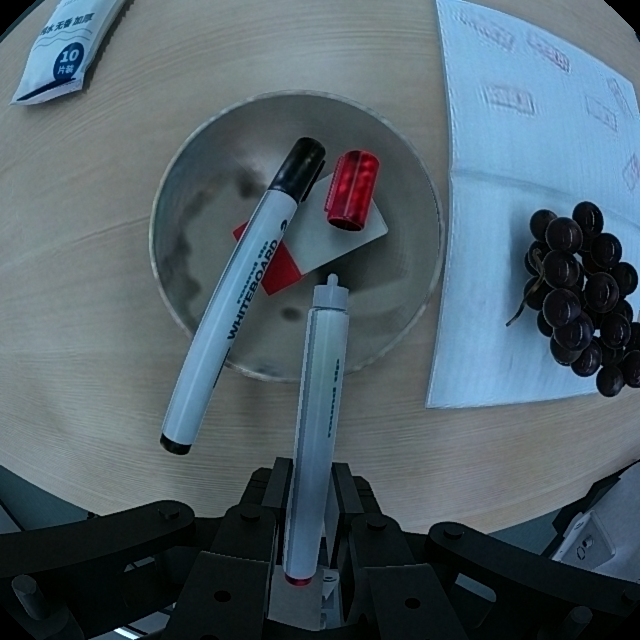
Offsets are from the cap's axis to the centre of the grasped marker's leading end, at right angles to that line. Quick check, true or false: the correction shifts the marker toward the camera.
False
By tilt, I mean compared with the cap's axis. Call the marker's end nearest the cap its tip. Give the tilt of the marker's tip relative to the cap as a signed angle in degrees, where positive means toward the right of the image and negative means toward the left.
-8°
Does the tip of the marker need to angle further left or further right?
Further right
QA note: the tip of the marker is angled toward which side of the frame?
Left
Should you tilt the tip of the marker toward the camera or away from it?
toward
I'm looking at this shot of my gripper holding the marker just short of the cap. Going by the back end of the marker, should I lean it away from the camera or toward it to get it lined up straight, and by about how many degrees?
Away from the camera, 6°
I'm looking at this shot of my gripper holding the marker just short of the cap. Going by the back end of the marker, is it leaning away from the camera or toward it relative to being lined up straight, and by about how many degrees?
Toward the camera, 6°
